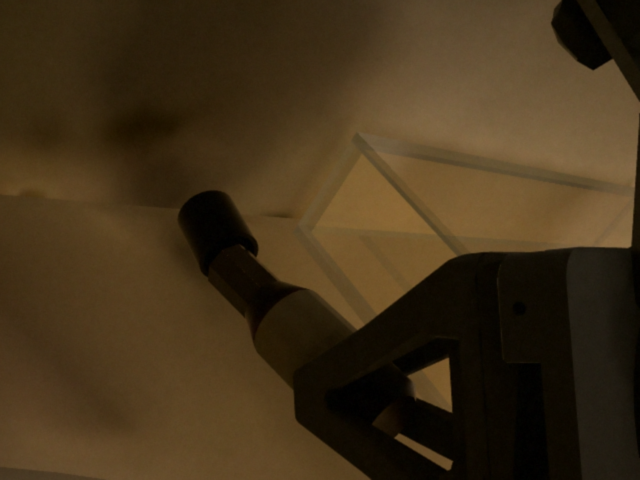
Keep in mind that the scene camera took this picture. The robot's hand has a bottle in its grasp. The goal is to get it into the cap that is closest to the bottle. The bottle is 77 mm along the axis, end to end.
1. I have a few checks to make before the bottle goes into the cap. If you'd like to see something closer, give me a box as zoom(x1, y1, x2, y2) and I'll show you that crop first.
zoom(110, 170, 370, 430)
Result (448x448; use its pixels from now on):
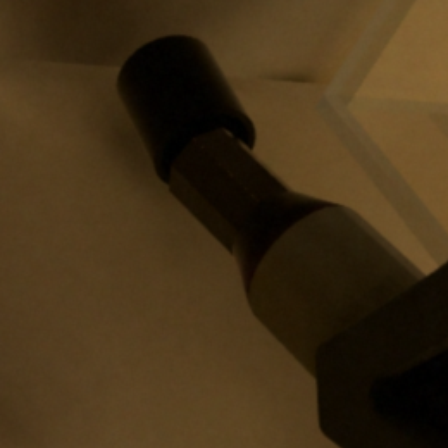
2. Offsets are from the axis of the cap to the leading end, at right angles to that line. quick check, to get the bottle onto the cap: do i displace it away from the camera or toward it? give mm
away from the camera, 4.6 mm
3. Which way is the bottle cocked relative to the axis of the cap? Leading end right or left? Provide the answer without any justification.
left
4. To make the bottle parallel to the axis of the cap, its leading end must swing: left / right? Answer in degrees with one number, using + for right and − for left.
14
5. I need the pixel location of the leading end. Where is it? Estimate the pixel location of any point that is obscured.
(204, 164)
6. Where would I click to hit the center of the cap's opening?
(205, 149)
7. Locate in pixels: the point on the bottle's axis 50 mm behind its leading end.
(372, 329)
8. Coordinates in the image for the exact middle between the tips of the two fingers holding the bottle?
(375, 379)
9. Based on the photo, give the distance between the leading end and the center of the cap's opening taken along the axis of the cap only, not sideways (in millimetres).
7.5 mm
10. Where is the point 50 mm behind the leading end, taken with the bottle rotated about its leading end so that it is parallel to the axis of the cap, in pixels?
(310, 363)
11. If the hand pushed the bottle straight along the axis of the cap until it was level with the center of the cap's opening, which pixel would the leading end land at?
(190, 138)
